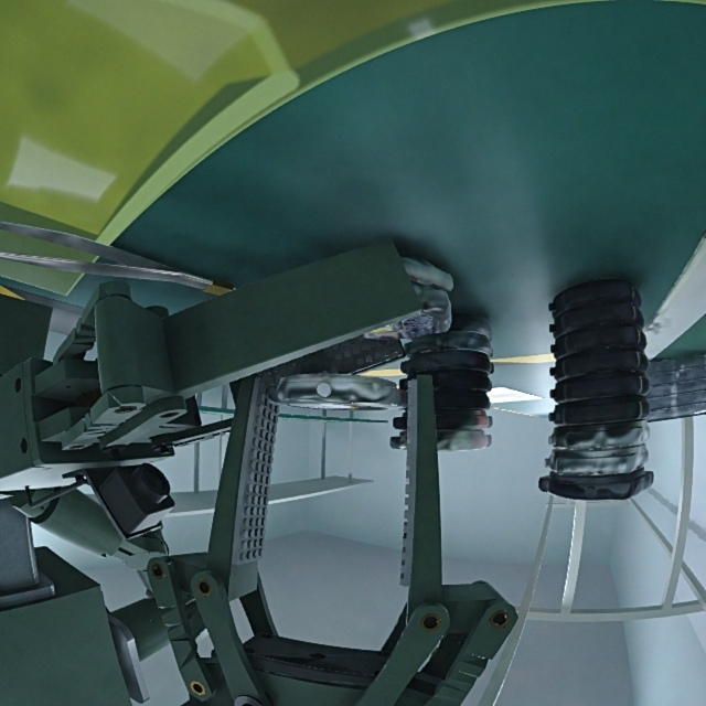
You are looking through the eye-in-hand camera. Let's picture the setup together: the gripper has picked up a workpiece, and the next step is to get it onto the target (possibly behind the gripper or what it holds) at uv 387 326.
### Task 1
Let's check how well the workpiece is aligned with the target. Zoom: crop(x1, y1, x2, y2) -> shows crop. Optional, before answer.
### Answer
crop(120, 140, 530, 550)
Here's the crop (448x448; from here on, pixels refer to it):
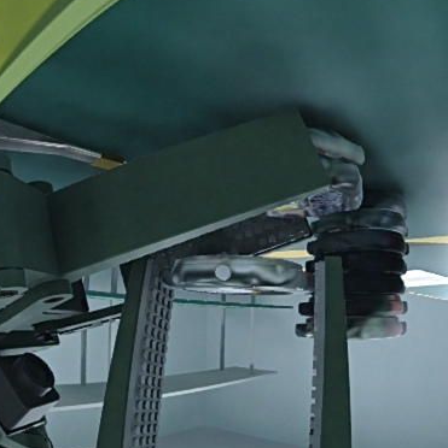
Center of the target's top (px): [293, 203]
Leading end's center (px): [238, 264]
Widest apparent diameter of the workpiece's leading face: 127 px
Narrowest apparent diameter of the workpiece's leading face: 17 px
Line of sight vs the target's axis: 73°
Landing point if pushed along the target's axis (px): [240, 205]
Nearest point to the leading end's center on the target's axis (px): [293, 263]
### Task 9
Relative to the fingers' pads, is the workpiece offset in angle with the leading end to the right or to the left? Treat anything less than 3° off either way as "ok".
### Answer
ok
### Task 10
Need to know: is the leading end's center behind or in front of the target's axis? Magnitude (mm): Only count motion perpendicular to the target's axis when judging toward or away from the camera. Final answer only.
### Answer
4.1 mm behind
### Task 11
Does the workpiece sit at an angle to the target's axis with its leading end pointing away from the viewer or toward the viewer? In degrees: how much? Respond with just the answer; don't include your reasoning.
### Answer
0°
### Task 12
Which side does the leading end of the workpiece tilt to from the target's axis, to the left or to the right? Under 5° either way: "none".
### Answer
none
